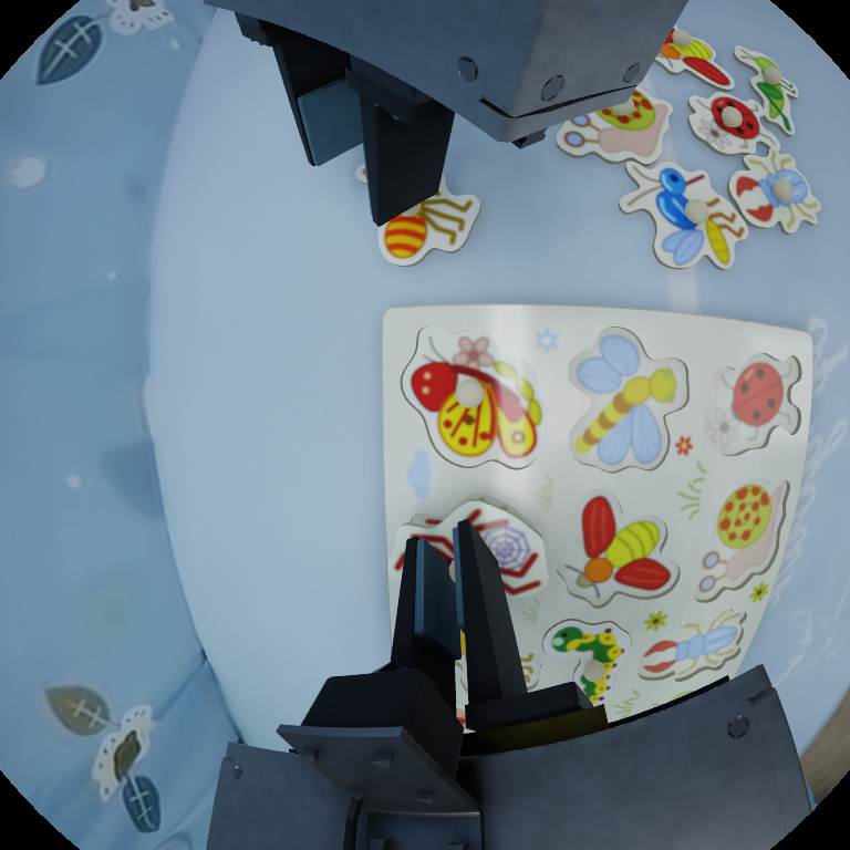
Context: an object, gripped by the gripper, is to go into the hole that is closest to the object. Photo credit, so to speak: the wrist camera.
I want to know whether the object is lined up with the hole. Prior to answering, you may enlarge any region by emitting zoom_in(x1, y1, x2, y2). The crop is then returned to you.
zoom_in(310, 340, 620, 650)
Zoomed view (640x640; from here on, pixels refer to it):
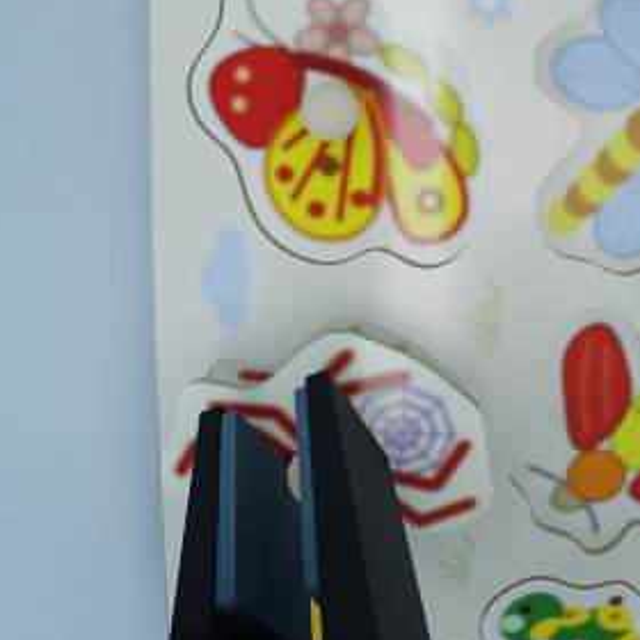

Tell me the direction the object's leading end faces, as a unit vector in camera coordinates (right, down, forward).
[0.24, -0.12, 0.96]

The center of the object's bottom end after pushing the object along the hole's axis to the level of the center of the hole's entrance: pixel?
x=341, y=421

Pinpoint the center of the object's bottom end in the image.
x=324, y=472

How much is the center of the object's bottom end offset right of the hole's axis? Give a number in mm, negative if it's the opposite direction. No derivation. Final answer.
1.0

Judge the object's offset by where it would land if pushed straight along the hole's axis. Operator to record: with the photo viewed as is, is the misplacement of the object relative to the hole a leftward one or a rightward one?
Rightward

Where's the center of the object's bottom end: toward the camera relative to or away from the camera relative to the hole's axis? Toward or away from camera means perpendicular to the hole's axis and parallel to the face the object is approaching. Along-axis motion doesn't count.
toward

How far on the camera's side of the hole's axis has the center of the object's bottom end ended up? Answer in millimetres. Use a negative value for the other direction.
6.3

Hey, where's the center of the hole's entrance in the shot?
x=330, y=442
